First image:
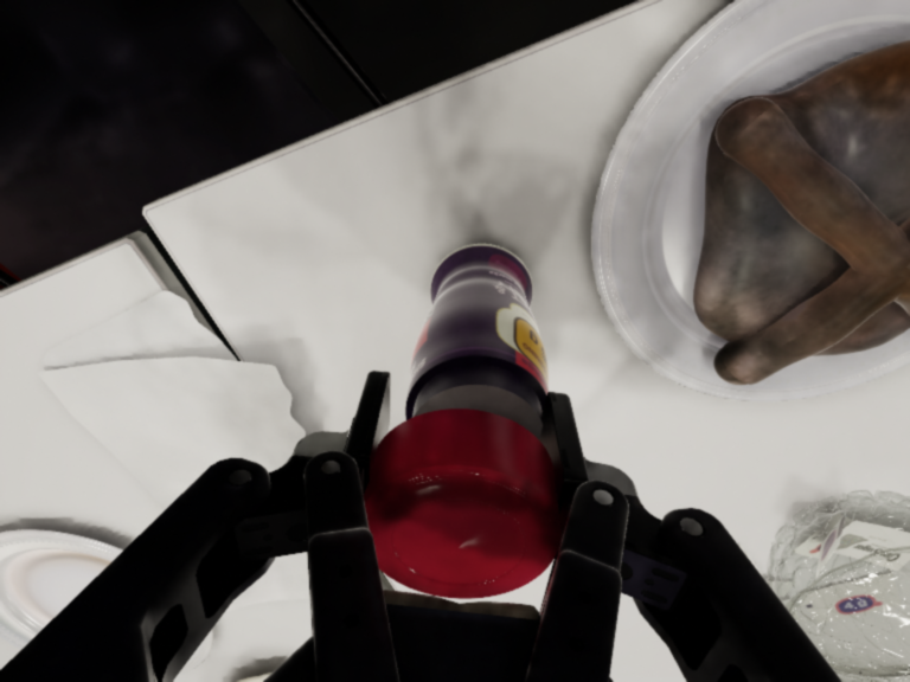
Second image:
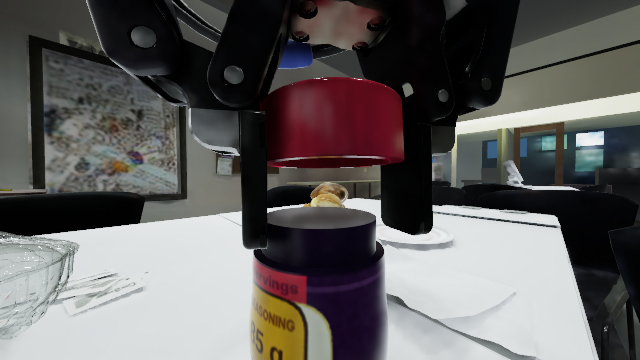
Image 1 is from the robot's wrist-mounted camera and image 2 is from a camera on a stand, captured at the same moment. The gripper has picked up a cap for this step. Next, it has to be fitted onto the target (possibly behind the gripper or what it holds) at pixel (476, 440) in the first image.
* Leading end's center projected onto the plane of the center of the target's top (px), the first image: (464, 433)

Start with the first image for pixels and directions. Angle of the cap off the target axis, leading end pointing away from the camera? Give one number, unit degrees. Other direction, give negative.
-2

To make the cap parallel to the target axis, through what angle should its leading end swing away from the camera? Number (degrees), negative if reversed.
2
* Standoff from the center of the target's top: 19 mm
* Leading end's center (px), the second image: (330, 164)
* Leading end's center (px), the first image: (461, 478)
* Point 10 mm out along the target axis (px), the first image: (476, 463)
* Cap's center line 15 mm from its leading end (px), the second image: (330, 123)

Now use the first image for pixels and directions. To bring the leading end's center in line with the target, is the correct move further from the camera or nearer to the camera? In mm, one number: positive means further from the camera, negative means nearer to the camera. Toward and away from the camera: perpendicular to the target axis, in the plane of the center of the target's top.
3

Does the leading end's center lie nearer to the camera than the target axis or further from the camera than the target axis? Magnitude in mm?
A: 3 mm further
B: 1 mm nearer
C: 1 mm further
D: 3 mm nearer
D
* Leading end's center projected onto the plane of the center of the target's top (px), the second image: (330, 215)
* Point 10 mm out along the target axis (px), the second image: (318, 188)
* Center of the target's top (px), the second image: (318, 214)
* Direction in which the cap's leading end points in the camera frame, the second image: [0.02, 1.00, -0.01]
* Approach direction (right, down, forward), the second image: [0.00, 1.00, 0.02]

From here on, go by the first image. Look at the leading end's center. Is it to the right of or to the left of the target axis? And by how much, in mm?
4 mm left

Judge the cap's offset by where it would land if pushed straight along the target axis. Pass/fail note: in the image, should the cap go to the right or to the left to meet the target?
To the right
